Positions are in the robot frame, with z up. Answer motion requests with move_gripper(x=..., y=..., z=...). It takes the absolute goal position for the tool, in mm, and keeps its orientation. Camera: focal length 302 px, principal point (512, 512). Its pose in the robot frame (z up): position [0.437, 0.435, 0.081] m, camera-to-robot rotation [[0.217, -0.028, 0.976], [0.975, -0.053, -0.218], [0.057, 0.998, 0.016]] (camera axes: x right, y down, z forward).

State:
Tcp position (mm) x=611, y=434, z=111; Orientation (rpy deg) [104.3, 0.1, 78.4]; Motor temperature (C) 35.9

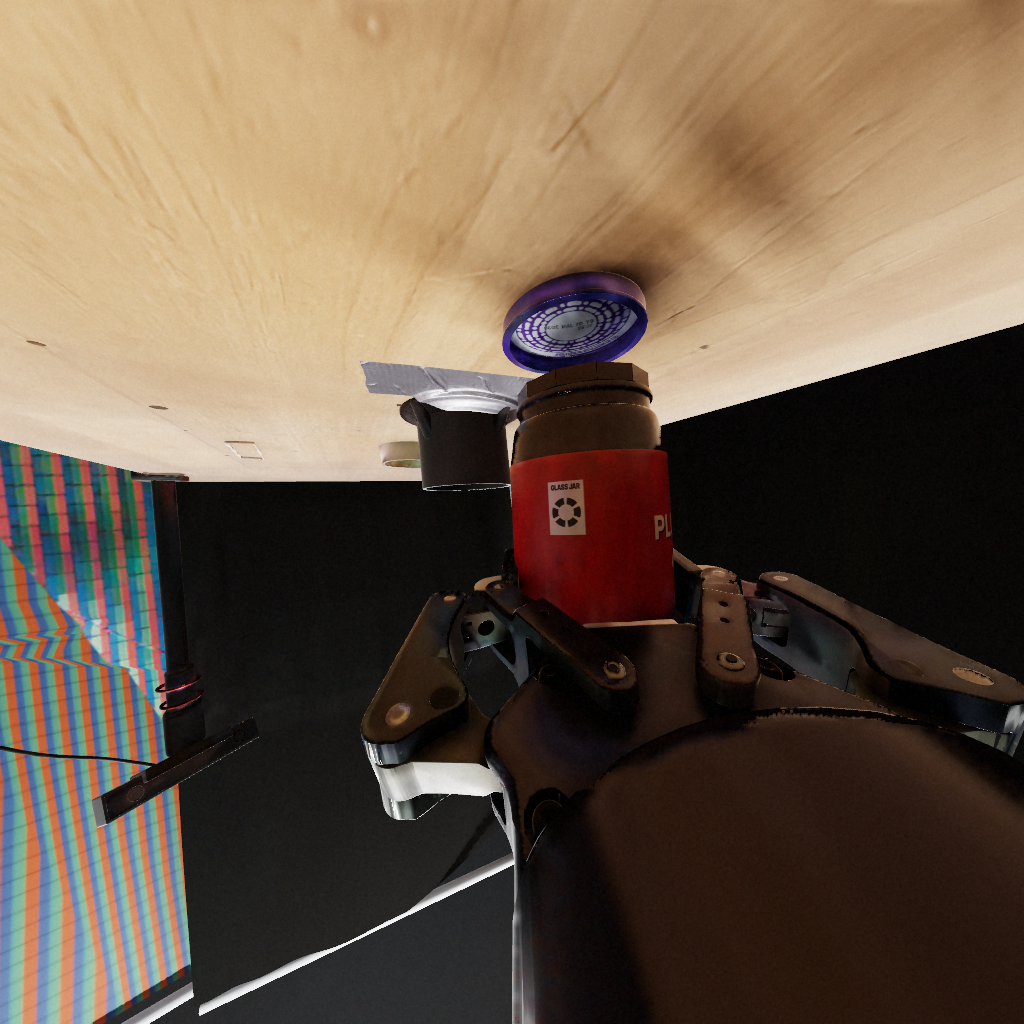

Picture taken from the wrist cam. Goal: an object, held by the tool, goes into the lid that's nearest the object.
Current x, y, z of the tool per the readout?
x=611, y=434, z=111
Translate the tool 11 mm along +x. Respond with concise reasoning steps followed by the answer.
Now at x=611, y=434, z=111
Move by x=11, y=0, z=0
x: 611 + 11 = 622
y: 434 + 0 = 434
z: 111 + 0 = 111
So: move_gripper(x=622, y=434, z=111)
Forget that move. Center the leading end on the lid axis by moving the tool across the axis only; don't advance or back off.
move_gripper(x=611, y=431, z=111)
